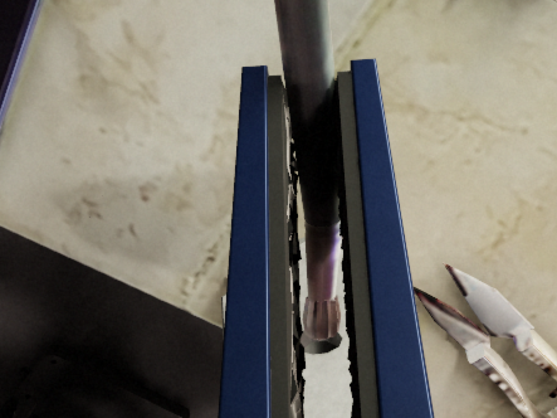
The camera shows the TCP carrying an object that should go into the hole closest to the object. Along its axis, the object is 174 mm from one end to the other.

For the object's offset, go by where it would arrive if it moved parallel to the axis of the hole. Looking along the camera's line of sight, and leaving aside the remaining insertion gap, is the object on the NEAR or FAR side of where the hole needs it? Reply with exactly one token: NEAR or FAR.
NEAR

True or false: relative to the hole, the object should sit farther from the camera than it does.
True

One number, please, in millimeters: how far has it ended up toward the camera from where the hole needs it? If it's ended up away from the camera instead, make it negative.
+5.8 mm

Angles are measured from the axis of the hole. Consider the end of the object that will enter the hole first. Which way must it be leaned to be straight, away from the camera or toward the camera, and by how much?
Away from the camera, 10°

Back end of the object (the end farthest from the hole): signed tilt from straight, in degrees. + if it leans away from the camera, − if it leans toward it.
10°

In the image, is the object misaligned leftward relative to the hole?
No

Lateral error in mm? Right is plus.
1.0 mm

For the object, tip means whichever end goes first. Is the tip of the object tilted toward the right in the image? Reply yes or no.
no

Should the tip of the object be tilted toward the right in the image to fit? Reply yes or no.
yes
